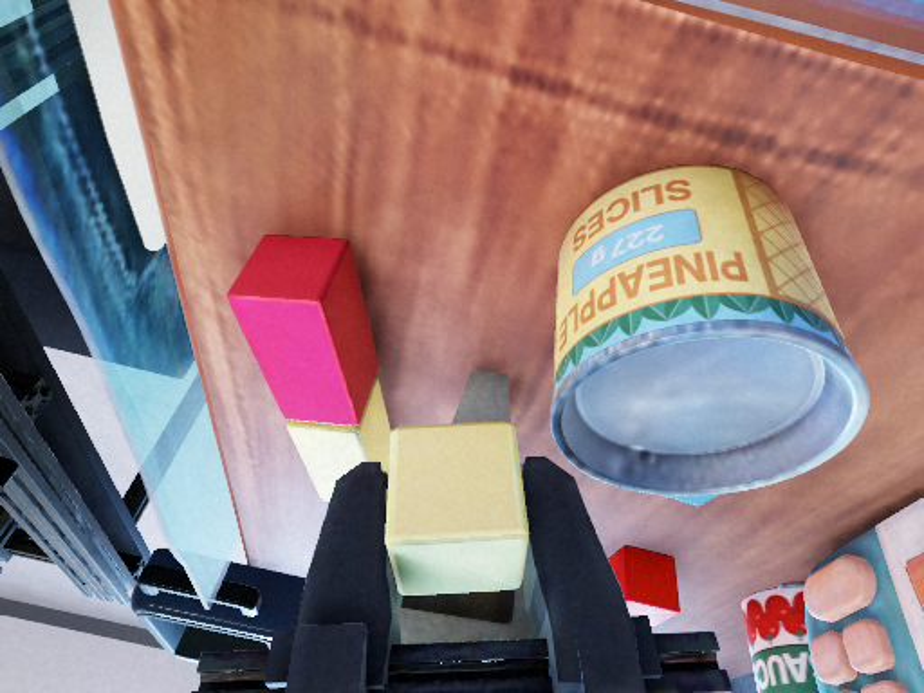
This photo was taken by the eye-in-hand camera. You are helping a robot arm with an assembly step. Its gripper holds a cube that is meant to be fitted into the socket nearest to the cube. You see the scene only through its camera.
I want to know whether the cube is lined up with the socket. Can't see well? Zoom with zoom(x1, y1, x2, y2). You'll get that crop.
zoom(320, 363, 650, 693)
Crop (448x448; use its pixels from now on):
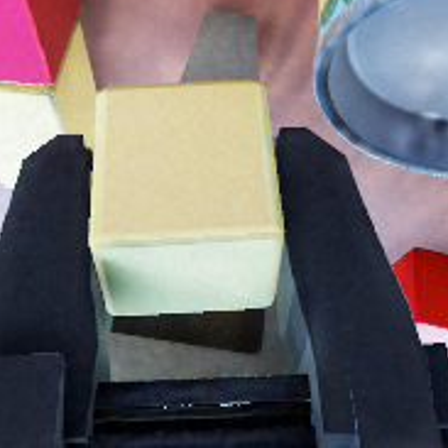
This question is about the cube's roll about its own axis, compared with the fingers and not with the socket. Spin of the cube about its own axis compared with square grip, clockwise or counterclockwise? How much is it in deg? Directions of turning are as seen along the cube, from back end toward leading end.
0.7° counterclockwise
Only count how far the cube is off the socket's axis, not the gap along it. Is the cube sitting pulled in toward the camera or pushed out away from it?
Pulled in toward the camera, 4.6 mm.
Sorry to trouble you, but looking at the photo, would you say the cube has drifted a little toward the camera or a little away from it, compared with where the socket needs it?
toward
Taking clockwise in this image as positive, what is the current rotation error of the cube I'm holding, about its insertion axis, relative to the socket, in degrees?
-11.8°
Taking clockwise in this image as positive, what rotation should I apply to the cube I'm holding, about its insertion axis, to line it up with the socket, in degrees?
+11.8°
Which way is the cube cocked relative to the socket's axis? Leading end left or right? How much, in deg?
1.0° left
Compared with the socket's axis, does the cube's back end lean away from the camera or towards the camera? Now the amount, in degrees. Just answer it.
1.4° away
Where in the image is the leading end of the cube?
[187, 235]
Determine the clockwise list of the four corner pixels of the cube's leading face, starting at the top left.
[112, 169], [257, 162], [274, 310], [107, 319]
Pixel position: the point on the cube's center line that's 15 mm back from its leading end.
[185, 196]
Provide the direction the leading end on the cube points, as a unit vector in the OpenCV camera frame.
[0.02, 0.69, 0.72]
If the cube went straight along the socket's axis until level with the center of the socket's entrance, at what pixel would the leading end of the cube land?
[192, 281]
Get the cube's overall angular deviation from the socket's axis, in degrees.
1.8
